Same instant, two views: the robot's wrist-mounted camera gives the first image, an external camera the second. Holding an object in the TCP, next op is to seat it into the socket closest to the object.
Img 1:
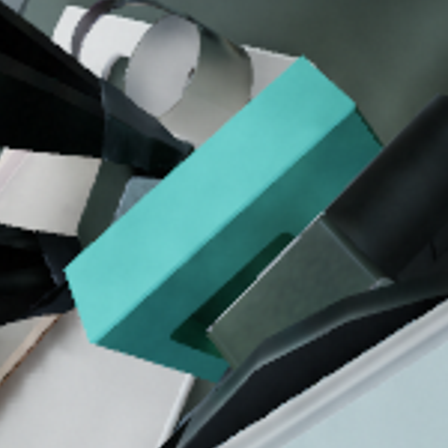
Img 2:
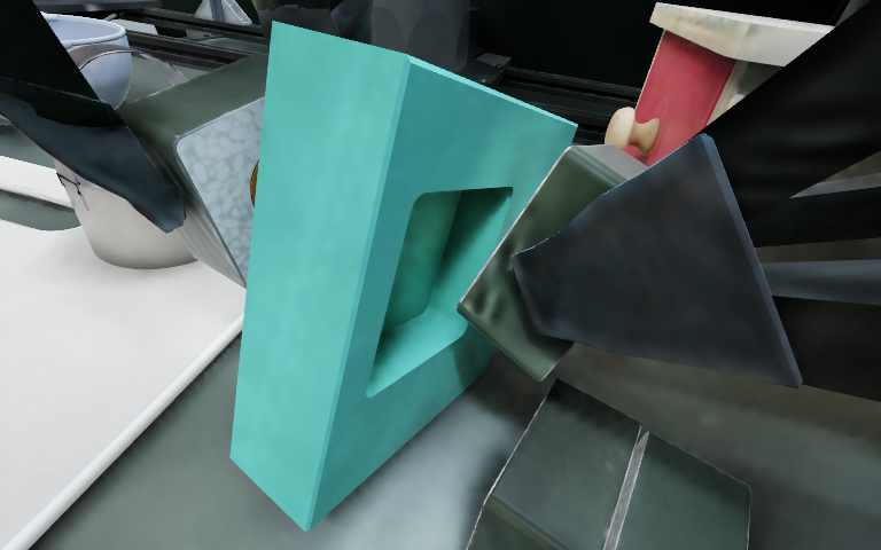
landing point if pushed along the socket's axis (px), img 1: (274, 253)
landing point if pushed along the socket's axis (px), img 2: (497, 207)

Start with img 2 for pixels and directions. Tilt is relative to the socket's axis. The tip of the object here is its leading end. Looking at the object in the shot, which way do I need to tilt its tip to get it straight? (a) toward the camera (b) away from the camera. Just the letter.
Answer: b

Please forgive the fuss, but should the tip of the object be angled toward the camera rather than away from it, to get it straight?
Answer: No
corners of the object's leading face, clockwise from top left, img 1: (318, 205), (361, 235), (268, 332), (199, 329)

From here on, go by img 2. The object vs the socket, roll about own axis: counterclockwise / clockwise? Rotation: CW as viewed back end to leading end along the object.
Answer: counterclockwise
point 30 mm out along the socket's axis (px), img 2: (587, 355)
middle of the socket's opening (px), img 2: (447, 283)
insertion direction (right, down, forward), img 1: [-0.53, -0.56, 0.64]
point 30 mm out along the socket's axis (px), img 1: (323, 397)

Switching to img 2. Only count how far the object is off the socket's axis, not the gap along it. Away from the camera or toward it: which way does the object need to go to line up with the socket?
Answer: toward
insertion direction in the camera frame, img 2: [-0.81, -0.41, 0.41]
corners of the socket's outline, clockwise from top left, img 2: (415, 192), (515, 186), (465, 334), (363, 402)
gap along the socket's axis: 8.3 mm
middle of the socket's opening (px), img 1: (265, 306)
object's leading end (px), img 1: (290, 276)
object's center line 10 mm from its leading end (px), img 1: (316, 306)

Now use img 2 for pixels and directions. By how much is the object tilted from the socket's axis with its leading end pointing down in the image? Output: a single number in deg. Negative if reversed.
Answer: -12

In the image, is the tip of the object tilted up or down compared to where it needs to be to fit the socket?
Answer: up
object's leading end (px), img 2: (531, 221)

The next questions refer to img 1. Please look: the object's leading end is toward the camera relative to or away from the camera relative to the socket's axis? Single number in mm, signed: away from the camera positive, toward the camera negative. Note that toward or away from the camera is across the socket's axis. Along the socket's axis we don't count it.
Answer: -18.1

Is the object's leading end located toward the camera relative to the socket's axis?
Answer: yes
